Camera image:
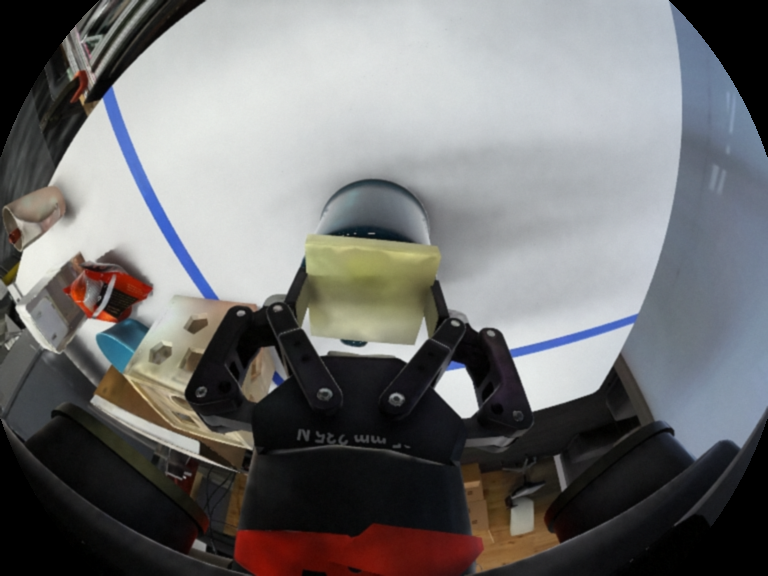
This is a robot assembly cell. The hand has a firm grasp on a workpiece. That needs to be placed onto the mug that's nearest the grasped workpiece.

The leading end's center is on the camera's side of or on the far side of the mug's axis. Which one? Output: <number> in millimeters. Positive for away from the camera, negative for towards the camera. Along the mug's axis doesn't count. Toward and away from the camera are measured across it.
-4.4
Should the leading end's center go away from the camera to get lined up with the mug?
Yes
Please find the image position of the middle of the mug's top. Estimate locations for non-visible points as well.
[366, 293]
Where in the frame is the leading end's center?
[366, 290]
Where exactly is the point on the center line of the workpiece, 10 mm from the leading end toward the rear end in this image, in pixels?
[365, 300]
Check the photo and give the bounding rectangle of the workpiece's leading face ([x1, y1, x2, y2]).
[307, 231, 437, 335]
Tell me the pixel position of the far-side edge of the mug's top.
[361, 338]
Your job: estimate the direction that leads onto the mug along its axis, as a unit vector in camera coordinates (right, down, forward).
[0.03, -0.62, 0.78]
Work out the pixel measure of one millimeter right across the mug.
1.5
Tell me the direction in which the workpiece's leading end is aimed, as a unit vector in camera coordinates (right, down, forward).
[0.02, -0.62, 0.78]
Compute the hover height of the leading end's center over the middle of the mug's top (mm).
2.5
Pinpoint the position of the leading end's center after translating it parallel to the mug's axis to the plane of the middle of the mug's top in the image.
[366, 288]
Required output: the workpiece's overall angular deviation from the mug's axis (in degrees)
0
